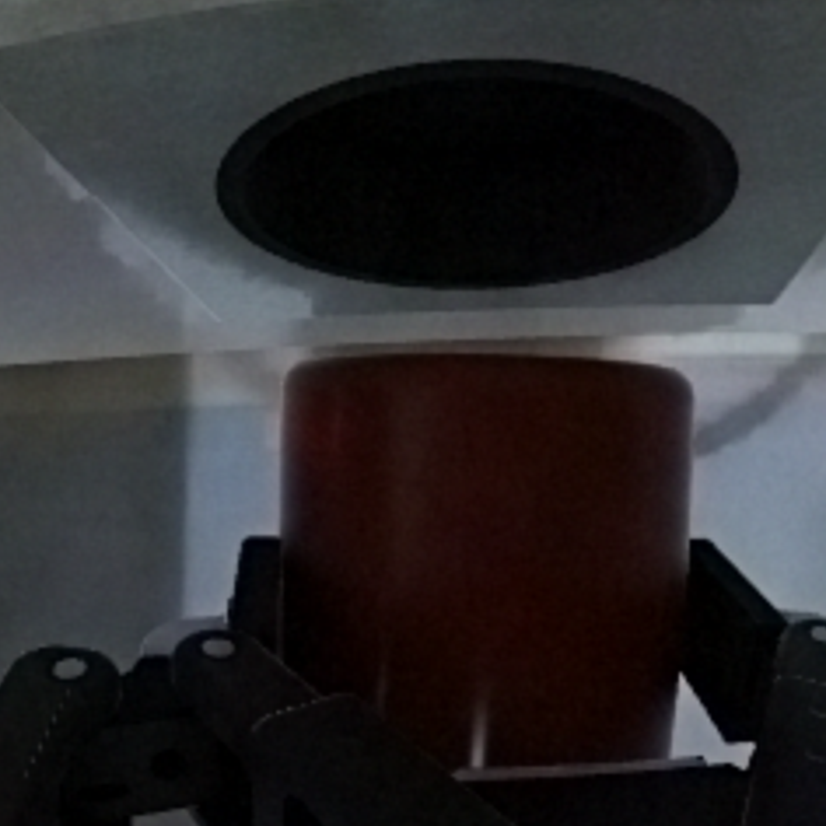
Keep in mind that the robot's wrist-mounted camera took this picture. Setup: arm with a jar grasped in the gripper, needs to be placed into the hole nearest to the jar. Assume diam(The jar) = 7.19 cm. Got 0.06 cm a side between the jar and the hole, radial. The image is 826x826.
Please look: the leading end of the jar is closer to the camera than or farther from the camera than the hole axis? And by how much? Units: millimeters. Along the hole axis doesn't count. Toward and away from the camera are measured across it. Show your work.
Leading end at (488, 364), hole at (478, 202)
Gap along the axis ≈ 20.1 mm
Pushed straight in, it lands at (484, 256)
Its miss has a component of 54.1 px farther from the camera
Scale that way ≈ 2.33 px/mm
Offset = 54.1 / 2.33 = 23.2 mm
So: 23.2 mm farther
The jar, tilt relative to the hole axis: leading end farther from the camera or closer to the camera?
Closer
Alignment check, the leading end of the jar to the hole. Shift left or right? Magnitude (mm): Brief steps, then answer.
Leading end at (488, 364), hole at (478, 202)
Gap along the axis ≈ 20.1 mm
Pushed straight in, it lands at (484, 256)
Its miss has a component of 4.1 px right
Scale that way ≈ 5.93 px/mm
Offset = 4.1 / 5.93 = 0.7 mm
So: 0.7 mm left
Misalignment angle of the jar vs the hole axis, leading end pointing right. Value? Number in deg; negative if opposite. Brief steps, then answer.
Leading end at (488, 364)
50 mm back along its center line: (479, 645)
If it were straight, that would be at (492, 655)
The difference has a component of 13.5 px left
At about 5.76 px/mm, that's 13.5 / 5.76 = 2.3 mm
Its rear end leans asin(2.3 / 50) = 3° that way, so its leading end points right
So: +3
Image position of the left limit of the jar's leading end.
(294, 361)
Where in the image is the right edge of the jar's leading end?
(681, 369)
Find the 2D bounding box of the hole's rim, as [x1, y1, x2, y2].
[243, 78, 709, 281]
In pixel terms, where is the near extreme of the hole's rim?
(470, 77)
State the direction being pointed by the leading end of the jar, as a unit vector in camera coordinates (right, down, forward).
[0.02, -1.00, -0.06]
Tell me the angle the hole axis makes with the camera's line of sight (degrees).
65
